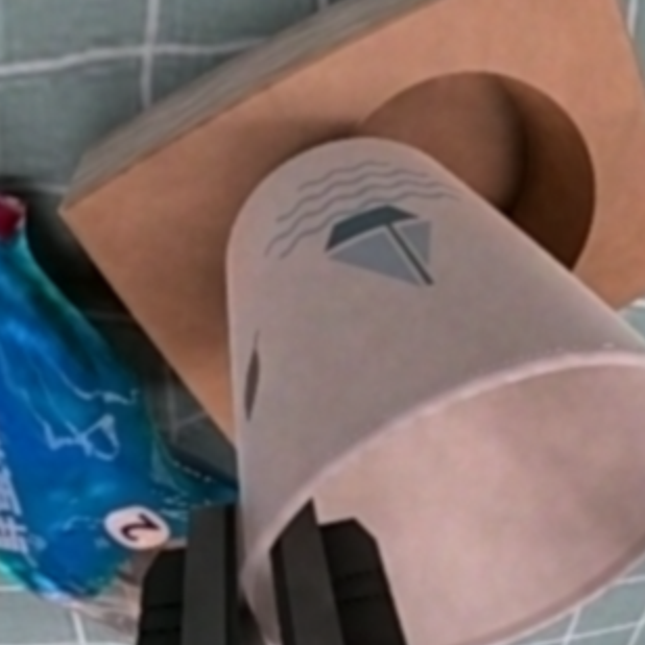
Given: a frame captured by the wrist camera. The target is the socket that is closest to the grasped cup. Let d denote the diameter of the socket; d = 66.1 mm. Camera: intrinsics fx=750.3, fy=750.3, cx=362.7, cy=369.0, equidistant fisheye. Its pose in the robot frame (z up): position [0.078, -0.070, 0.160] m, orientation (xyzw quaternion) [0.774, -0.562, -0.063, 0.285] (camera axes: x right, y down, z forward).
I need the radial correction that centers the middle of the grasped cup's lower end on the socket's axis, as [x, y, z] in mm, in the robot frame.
[12.7, -26.1, 0.0]
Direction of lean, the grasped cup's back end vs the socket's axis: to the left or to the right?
Right
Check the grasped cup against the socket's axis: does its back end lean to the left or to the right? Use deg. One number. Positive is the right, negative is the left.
+4
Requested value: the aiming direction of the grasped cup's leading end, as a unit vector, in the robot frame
[0.16, 0.14, -0.98]
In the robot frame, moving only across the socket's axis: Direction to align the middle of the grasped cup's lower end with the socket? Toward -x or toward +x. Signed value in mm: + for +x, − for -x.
+12.7
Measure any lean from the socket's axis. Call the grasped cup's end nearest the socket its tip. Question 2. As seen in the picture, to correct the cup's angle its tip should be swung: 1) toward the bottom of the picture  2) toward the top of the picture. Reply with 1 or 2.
1
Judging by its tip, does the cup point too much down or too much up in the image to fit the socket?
up
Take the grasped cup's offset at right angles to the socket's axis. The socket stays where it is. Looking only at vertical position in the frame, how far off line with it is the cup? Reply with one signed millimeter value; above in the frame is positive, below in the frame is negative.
-2.1 mm
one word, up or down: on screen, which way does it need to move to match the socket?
up
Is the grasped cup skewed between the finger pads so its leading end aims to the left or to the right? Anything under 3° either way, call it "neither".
Left
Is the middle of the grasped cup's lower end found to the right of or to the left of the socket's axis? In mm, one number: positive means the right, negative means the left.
-28.9
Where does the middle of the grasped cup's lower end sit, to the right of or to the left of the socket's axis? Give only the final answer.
Left
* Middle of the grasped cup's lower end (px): (347, 245)
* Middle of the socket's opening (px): (467, 216)
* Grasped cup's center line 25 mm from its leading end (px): (384, 318)
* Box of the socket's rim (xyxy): [321, 71, 595, 344]
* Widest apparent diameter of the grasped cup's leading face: 241 px
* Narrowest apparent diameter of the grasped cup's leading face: 192 px
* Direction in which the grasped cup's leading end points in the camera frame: [-0.29, -0.66, 0.69]
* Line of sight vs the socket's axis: 29°
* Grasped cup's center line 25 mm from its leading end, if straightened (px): (375, 296)
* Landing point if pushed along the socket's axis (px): (340, 234)
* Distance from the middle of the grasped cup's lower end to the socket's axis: 29.0 mm
